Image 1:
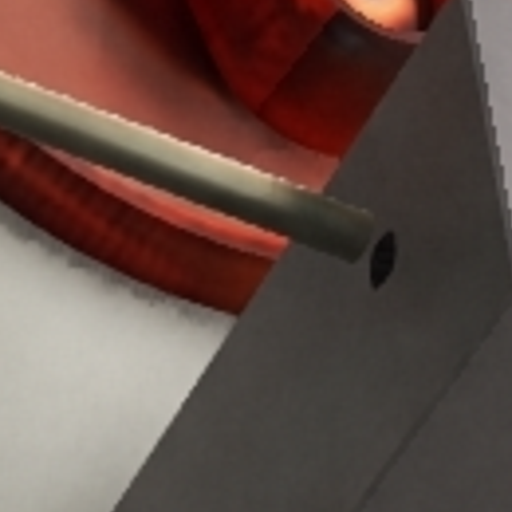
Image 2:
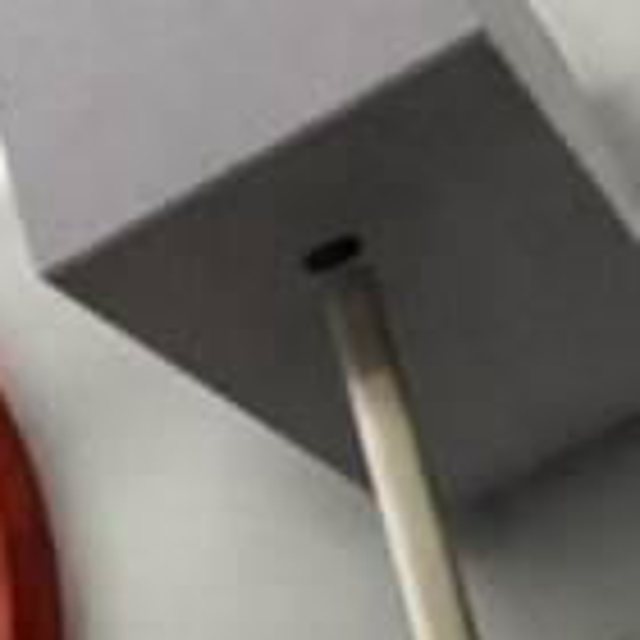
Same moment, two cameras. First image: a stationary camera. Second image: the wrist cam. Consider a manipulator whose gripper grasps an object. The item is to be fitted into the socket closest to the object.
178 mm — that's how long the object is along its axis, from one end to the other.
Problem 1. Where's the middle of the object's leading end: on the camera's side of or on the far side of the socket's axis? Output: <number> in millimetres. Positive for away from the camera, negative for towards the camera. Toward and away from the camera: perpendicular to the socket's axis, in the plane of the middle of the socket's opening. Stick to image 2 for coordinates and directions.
-2.7

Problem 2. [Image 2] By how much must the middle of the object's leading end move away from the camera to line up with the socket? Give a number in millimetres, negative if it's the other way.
2.7

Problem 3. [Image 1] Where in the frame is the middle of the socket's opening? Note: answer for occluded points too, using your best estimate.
(382, 259)

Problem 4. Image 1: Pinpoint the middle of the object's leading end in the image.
(361, 238)

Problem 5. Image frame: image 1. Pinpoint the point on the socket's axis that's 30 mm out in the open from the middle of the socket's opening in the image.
(75, 177)

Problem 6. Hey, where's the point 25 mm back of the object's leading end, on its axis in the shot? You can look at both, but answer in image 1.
(106, 140)

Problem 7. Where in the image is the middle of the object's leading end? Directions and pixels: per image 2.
(347, 278)

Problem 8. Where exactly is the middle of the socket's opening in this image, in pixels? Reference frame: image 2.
(332, 254)

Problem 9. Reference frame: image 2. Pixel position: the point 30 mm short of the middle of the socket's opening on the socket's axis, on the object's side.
(486, 627)

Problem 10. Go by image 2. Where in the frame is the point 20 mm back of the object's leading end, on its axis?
(419, 536)

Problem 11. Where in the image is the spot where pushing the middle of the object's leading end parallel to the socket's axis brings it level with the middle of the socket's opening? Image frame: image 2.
(331, 239)

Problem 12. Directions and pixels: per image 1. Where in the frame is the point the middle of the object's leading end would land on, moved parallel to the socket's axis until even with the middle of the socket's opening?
(396, 248)

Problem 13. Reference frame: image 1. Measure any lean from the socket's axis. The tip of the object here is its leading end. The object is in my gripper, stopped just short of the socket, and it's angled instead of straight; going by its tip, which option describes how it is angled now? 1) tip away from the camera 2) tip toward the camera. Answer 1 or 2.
2

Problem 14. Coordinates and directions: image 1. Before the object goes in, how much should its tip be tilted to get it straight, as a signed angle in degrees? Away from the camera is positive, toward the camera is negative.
+4°

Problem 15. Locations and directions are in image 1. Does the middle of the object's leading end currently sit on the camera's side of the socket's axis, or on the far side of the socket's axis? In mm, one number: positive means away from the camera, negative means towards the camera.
-2.3
